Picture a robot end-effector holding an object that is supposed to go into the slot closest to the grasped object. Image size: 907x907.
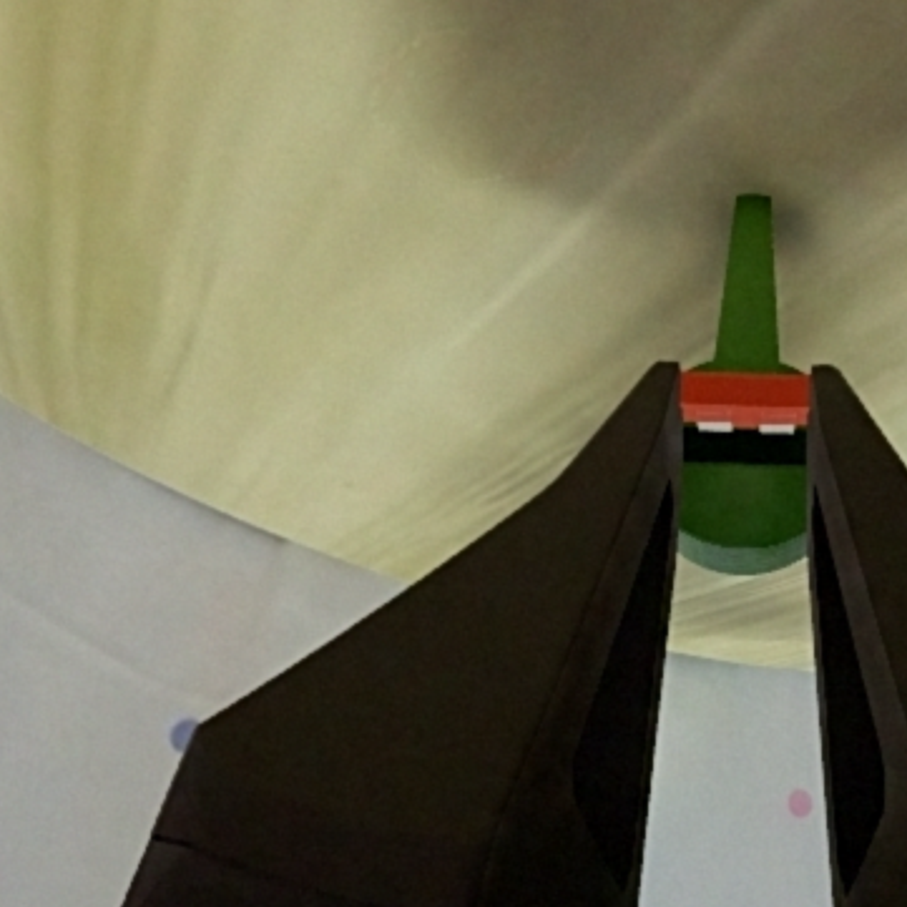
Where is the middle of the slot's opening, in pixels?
(743, 446)

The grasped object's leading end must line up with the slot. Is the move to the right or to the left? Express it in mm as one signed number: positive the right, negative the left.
0

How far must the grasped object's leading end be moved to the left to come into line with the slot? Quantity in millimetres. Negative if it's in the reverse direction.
0

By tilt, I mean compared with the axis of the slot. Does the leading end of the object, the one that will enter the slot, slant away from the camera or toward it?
away

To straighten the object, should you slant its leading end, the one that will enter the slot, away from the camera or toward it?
toward

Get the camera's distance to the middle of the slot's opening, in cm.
13.6 cm

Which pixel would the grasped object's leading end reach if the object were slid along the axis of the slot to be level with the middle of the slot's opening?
(746, 447)

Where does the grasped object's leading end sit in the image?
(746, 430)

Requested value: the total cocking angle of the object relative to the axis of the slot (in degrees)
9.9
